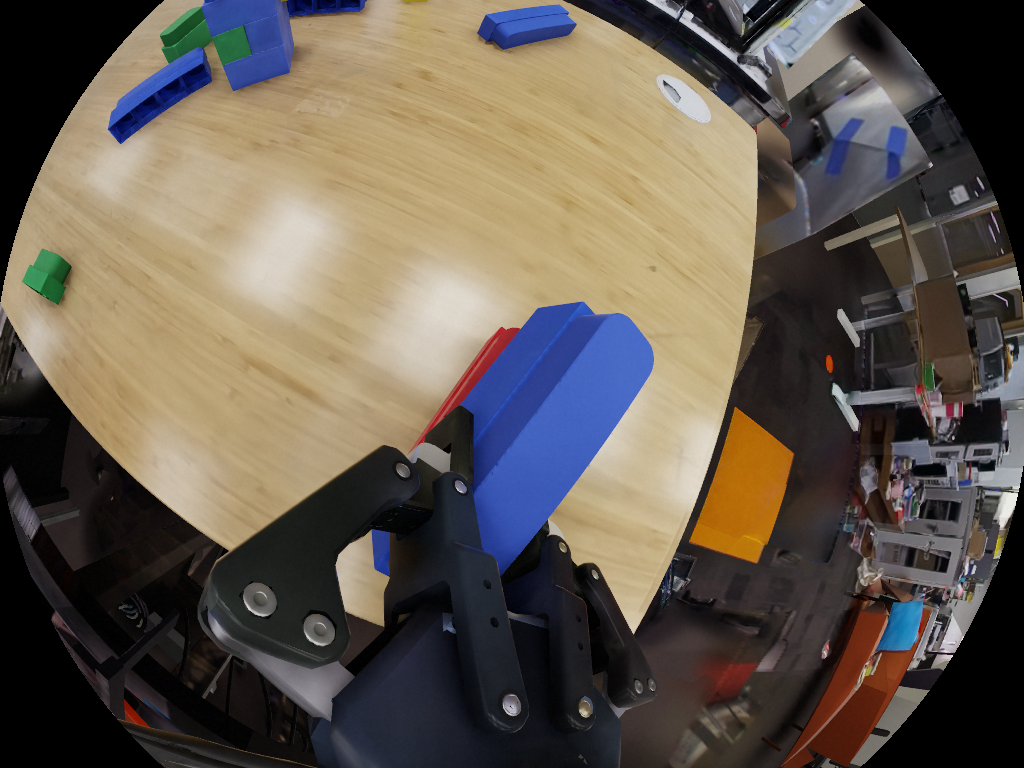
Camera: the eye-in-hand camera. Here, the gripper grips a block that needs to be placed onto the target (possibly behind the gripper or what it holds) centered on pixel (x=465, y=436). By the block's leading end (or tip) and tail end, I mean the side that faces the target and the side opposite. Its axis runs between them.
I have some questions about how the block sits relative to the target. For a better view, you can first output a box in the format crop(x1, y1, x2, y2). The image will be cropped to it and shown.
crop(310, 250, 670, 610)
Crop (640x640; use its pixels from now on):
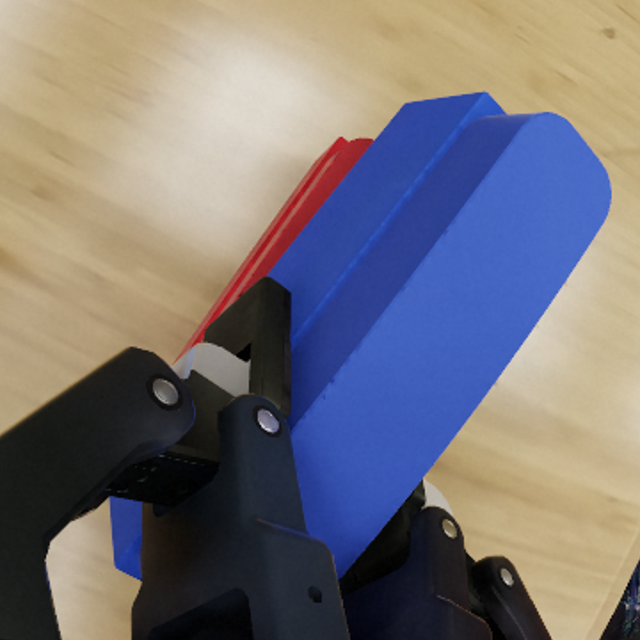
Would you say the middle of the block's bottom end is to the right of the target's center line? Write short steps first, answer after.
Leading end at [299, 327], target at [275, 331]
Gap along the axis ≈ 12.7 mm
Pushed straight on, it lands at [291, 324]
Its miss has a component of 16.0 px right
Scale that way ≈ 3.6 px/mm
Offset = 16.0 / 3.6 = 4.4 mm
Final answer: Yes
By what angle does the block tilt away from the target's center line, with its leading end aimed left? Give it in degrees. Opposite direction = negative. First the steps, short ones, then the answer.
Leading end at [299, 327]
50 mm back along its center line: [379, 395]
If it were straight, that would be at [347, 343]
The difference has a component of 34.3 px right
At about 5.32 px/mm, that's 34.3 / 5.32 = 6.4 mm
Its tail end leans asin(6.4 / 50) = 7° that way, so its leading end points left
Final answer: +7
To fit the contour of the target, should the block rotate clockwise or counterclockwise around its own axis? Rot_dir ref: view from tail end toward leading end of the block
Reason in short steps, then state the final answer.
Across its leading end, its midline runs from [155, 511] to [445, 140]
Matched to the target, that would run from [164, 516] to [438, 133]
So it's rolled about 3° clockwise
Final answer: Counterclockwise
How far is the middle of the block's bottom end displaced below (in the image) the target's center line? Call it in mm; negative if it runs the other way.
-1.7
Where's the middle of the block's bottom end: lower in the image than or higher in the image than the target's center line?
Higher
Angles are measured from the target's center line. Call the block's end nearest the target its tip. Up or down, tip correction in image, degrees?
Down 11°
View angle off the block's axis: 23°
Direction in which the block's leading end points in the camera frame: [-0.38, -0.12, 0.92]
